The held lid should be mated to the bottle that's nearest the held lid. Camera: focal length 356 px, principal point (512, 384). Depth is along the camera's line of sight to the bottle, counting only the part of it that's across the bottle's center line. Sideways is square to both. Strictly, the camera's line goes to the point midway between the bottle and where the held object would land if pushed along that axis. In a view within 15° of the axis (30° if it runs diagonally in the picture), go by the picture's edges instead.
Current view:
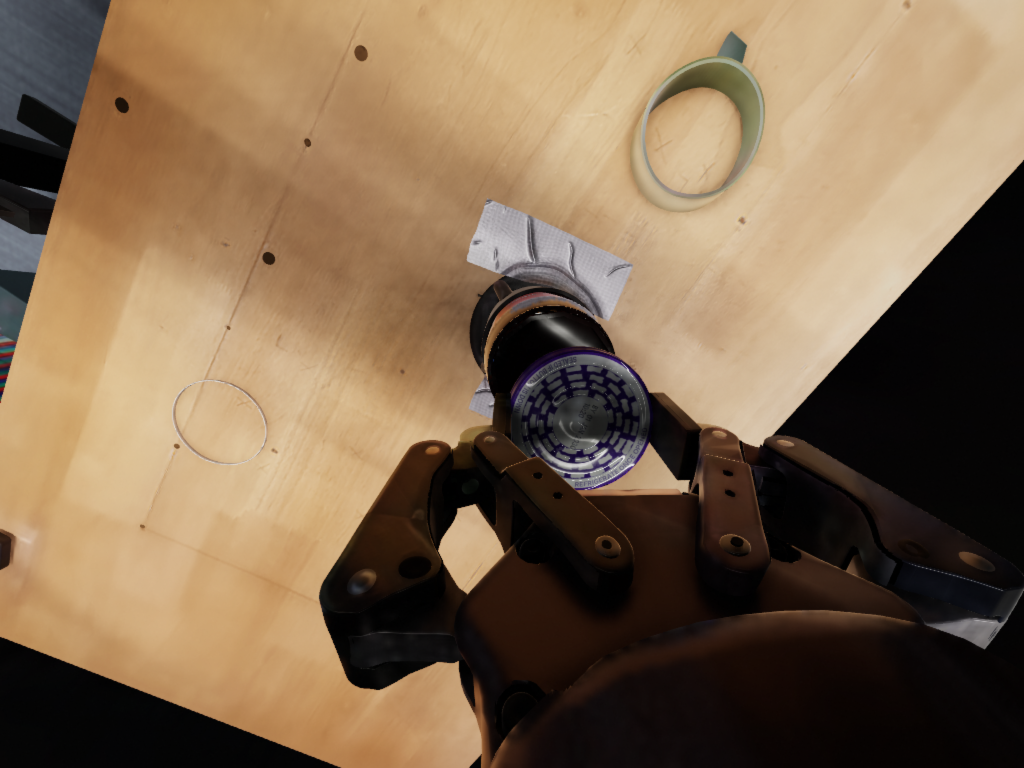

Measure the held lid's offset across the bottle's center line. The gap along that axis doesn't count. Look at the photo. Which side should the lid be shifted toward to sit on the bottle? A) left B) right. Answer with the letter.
A
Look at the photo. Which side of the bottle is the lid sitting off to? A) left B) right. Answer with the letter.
B
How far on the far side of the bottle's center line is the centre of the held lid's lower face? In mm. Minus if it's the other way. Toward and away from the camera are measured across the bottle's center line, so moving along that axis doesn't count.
21
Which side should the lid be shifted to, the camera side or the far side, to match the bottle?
The camera side, 21 mm.
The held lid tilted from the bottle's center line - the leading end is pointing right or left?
Left
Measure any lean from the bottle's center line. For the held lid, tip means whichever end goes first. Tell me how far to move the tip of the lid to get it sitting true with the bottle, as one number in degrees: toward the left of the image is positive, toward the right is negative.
-2°
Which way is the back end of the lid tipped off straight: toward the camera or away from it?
The back end is tipped toward the camera.
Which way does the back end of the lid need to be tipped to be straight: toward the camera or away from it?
The back end needs to be tipped away from the camera.
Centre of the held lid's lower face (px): (576, 418)
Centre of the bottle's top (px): (554, 376)
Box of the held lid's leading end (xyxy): [505, 346, 648, 484]
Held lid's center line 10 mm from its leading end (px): (581, 424)
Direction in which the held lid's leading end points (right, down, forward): [-0.02, -0.20, 0.98]
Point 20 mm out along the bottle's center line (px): (559, 388)
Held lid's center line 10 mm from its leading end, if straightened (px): (581, 426)
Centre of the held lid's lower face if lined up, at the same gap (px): (556, 380)
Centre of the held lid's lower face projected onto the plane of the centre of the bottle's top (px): (573, 411)
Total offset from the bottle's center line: 21 mm
